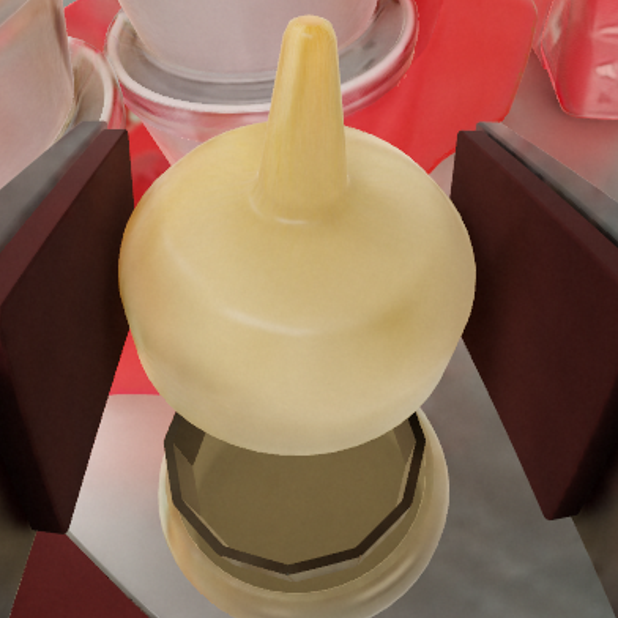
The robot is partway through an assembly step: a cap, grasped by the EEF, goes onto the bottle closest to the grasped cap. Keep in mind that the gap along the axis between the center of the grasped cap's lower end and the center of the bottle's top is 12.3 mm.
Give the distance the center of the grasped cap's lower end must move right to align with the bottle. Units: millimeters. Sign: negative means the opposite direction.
-3.5
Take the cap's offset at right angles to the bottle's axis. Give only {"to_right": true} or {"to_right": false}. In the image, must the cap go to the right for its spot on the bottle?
{"to_right": false}
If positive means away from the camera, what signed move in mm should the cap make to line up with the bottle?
-14.4 mm
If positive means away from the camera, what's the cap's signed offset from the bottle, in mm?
+14.4 mm
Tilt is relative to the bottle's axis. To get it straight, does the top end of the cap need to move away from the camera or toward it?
Toward
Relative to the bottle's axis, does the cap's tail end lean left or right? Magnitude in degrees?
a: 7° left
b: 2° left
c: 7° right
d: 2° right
c
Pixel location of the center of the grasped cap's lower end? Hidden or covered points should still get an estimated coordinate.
(294, 308)
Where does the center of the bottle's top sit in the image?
(292, 444)
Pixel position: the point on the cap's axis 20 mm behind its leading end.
(301, 200)
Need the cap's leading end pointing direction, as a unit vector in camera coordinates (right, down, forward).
[0.02, 0.73, 0.68]
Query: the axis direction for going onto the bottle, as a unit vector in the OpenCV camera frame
[0.14, 0.67, 0.73]
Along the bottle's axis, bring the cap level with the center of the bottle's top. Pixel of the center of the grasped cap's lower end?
(300, 350)
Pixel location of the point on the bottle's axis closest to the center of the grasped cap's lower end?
(284, 414)
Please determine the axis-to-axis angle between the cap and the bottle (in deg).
8°
